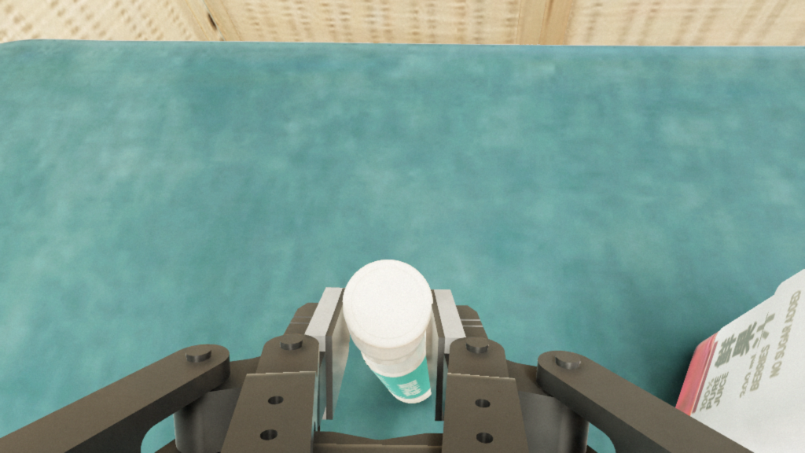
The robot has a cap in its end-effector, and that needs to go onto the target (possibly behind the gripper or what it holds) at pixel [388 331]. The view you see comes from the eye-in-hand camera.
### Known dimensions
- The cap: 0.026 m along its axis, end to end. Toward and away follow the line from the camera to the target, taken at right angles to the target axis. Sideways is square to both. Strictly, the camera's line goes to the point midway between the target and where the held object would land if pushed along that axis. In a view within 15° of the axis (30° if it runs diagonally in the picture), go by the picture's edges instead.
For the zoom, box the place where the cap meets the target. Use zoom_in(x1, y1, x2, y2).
zoom_in(300, 260, 450, 410)
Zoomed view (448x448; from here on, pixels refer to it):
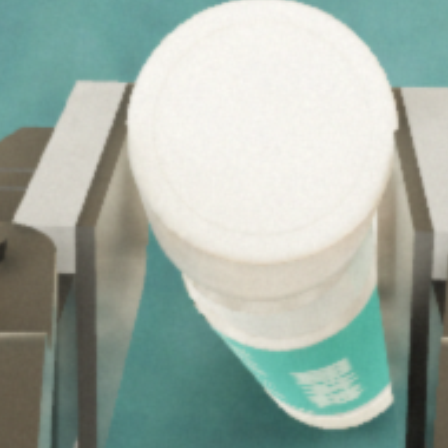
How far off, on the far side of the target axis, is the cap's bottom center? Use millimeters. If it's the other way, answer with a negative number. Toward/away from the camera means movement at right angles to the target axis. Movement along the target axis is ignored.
1.6
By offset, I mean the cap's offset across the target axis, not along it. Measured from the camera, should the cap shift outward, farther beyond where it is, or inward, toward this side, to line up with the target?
Inward
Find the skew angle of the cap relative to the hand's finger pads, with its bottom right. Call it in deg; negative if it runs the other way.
-1
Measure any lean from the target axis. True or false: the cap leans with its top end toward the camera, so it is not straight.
True
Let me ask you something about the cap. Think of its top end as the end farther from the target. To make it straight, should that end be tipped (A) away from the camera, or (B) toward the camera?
A
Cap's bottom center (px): [260, 182]
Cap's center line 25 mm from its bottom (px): [262, 127]
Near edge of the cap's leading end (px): [314, 289]
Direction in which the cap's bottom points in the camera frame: [-0.03, 0.38, 0.93]
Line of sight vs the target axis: 17°
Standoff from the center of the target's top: 5.0 mm
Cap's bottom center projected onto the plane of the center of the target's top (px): [267, 195]
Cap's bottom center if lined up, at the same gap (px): [258, 200]
